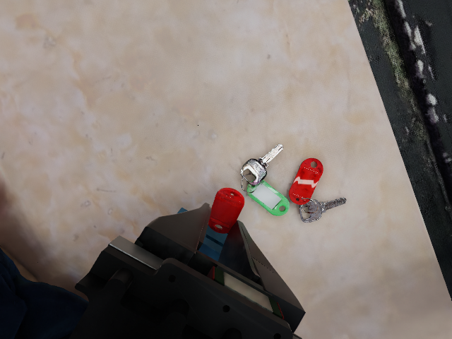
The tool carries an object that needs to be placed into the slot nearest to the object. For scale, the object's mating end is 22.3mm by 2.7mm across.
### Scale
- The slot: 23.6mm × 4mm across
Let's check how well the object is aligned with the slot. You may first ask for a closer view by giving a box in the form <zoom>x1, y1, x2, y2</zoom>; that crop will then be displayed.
<zoom>180, 150, 300, 270</zoom>
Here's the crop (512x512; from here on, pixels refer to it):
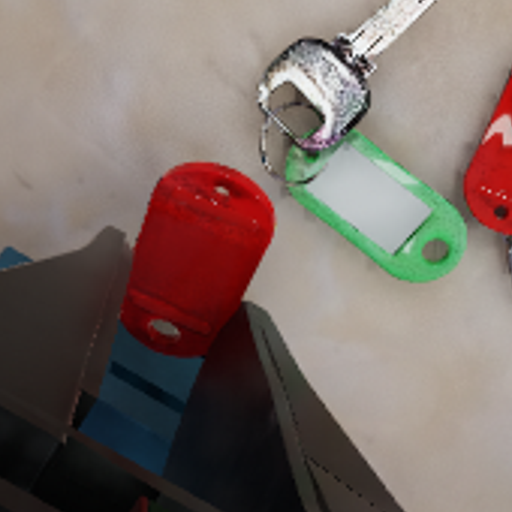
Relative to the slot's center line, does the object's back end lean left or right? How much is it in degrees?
Left, 6°
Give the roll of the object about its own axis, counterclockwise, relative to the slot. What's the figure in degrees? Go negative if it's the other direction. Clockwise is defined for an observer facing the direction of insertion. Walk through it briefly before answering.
Across its leading end, its midline runs from (132, 336) to (181, 357)
Matched to the slot, that would run from (132, 336) to (181, 357)
So it's rolled about 0°
Answer: 0
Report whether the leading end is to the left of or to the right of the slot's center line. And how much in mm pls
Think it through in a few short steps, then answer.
Leading end at (157, 347), slot at (161, 395)
Gap along the axis ≈ 9.4 mm
Pushed straight in, it lands at (135, 380)
Its miss has a component of 30.4 px left
Scale that way ≈ 5.02 px/mm
Offset = 30.4 / 5.02 = 6.1 mm
Answer: Left, 6.1 mm
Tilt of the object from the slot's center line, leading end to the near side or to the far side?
Far side
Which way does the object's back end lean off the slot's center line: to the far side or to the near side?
Near side
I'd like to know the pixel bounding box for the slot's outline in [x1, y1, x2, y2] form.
[108, 360, 213, 431]
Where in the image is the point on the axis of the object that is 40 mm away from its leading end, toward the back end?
(214, 209)
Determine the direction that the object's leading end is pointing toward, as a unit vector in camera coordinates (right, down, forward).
[-0.27, 0.77, 0.58]
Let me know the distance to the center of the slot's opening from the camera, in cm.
18.4 cm
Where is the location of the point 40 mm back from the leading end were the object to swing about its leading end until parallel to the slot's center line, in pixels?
(259, 190)
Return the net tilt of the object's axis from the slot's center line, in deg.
20°
